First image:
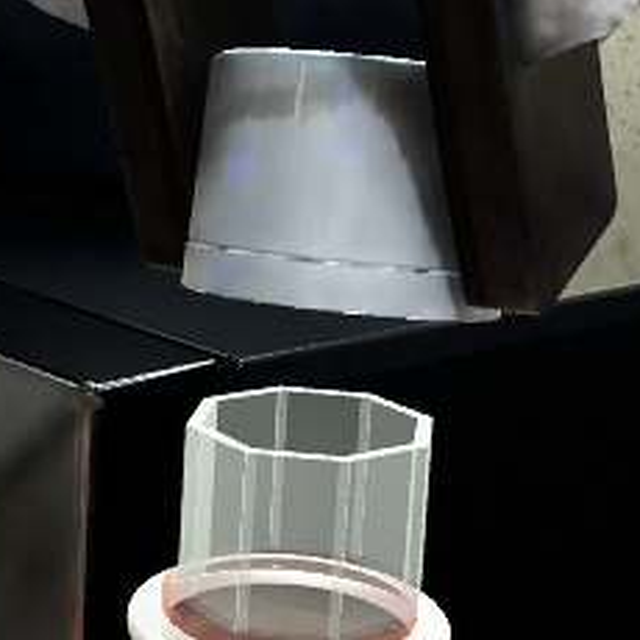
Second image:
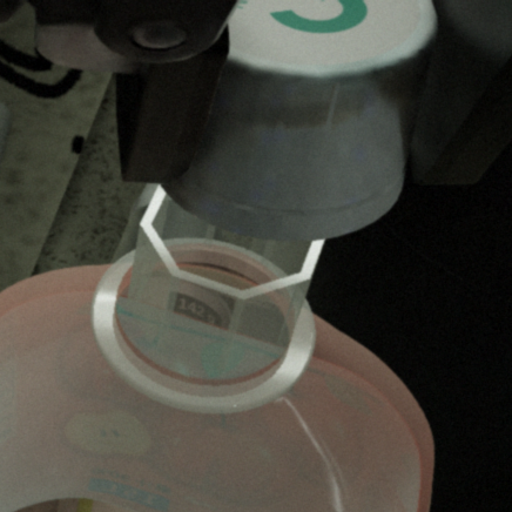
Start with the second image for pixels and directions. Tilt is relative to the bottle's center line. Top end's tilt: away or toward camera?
away
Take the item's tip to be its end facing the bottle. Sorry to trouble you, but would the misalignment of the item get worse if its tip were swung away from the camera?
No
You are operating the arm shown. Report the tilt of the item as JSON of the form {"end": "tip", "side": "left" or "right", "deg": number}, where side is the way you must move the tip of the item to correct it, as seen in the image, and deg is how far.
{"end": "tip", "side": "left", "deg": 5}
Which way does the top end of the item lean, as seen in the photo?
Left
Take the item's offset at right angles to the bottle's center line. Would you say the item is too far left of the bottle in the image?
No
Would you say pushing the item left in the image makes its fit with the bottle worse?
No
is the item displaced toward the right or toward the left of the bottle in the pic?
toward the right
